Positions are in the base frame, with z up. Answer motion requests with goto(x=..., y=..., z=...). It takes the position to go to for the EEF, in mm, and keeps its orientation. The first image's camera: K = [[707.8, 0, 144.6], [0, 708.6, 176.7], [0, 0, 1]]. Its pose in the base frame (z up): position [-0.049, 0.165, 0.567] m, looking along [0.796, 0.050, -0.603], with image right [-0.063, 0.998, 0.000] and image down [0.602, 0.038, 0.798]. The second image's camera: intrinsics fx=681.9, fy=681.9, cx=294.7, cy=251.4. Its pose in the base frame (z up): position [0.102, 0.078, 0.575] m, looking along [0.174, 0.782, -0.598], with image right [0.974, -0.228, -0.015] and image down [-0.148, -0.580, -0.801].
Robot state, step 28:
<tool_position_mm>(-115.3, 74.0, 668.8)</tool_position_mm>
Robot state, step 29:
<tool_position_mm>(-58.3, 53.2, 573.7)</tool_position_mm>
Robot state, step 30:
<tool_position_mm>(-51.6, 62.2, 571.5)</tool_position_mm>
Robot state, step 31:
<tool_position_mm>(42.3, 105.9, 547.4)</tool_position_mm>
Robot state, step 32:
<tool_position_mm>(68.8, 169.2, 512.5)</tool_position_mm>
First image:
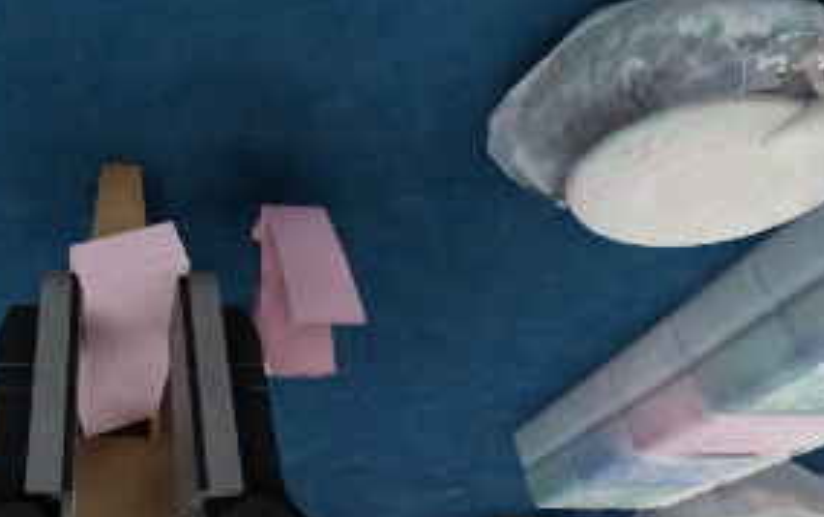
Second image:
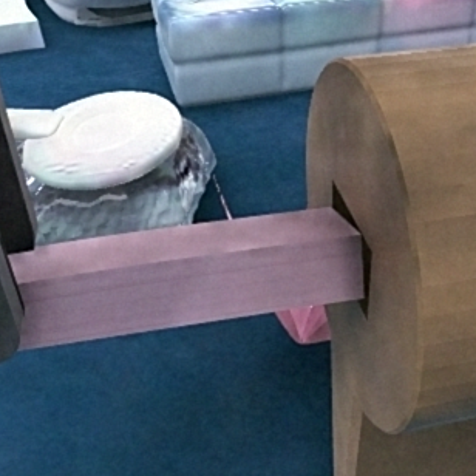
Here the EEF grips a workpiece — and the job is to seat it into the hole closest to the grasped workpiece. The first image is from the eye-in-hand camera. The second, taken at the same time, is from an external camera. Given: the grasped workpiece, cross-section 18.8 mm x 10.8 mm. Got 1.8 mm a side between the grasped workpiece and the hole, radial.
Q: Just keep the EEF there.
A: goto(x=68.8, y=169.2, z=512.5)
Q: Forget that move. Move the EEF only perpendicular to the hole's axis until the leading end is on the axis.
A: goto(x=68.8, y=169.1, z=512.8)
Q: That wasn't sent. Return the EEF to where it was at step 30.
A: goto(x=-51.6, y=62.2, z=571.5)
